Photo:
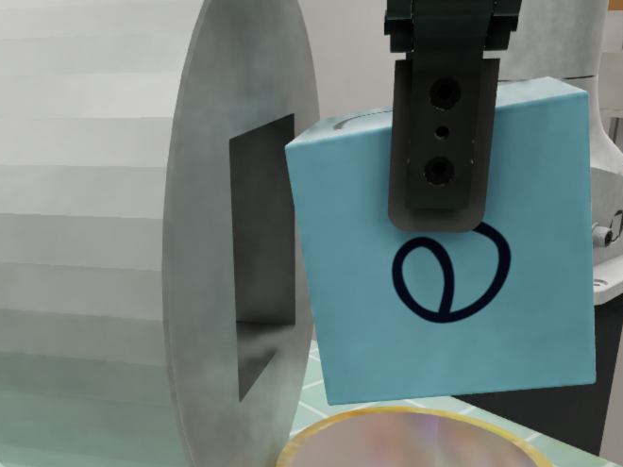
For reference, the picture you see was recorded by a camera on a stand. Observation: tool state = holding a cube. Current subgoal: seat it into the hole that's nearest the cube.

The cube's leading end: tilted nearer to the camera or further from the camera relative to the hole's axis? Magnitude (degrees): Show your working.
If it were straight, the cube would be seen about 79° from end-on
It's seen about 81° from end-on
Its rear end leans 81 - 79 = 2° further from the camera, so its leading end points nearer to the camera
Answer: 2 degrees nearer

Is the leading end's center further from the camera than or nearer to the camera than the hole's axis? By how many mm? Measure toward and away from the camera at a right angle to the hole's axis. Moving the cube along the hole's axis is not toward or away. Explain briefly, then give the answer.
Leading end at (323, 253), hole at (268, 249)
Gap along the axis ≈ 16.7 mm
Pushed straight in, it lands at (268, 250)
Its miss has a component of 0.5 px further from the camera
Scale that way ≈ 0.88 px/mm
Offset = 0.5 / 0.88 = 0.6 mm
Answer: 0.6 mm further

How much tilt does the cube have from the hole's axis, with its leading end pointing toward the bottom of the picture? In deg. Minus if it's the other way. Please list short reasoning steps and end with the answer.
Leading end at (323, 253)
50 mm back along its center line: (500, 228)
If it were straight, that would be at (500, 261)
The difference has a component of 33.0 px toward the top of the picture
At about 3.68 px/mm, that's 33.0 / 3.68 = 9.0 mm
Its rear end leans asin(9.0 / 50) = 10° that way, so its leading end points toward the bottom of the picture
Answer: 10

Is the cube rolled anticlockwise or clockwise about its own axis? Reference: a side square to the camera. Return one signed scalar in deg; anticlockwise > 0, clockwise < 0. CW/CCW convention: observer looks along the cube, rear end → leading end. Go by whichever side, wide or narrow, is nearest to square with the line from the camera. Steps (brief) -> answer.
Across its leading end, its midline runs from (303, 130) to (340, 362)
Square to the camera, that would run from (308, 131) to (337, 370)
So it's rolled about 13° anticlockwise
Answer: 13

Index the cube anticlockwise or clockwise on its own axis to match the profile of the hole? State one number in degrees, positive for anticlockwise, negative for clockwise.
0
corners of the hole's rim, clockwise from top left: (228, 139), (294, 112), (295, 325), (239, 404)
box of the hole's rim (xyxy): [228, 112, 295, 404]
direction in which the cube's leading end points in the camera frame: [-0.96, 0.09, 0.28]
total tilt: 11 degrees
